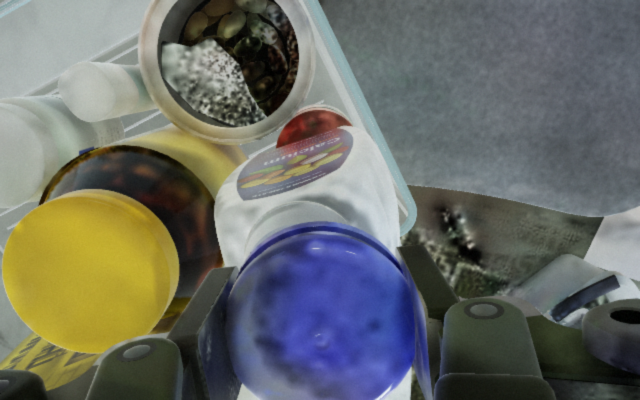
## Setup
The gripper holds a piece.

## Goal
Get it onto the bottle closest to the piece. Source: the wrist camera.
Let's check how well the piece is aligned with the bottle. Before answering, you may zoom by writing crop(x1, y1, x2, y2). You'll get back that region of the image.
crop(160, 140, 420, 400)
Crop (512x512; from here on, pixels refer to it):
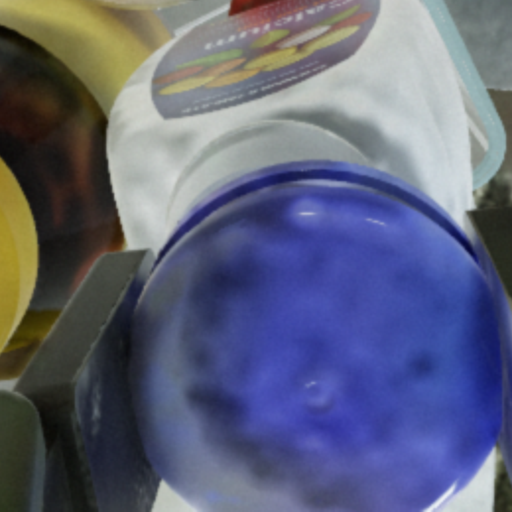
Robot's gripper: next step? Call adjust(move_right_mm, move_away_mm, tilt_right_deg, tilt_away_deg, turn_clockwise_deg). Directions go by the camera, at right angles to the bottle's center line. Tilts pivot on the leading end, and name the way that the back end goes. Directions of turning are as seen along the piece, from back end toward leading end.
adjust(-5.1, 2.1, 0, -1, 0)
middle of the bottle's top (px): (278, 273)
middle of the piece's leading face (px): (317, 327)
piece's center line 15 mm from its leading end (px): (317, 394)
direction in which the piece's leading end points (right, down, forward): [0.00, -0.25, 0.97]
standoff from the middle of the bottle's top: 20.7 mm
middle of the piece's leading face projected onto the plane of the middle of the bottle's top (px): (316, 260)
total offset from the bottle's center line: 5.5 mm
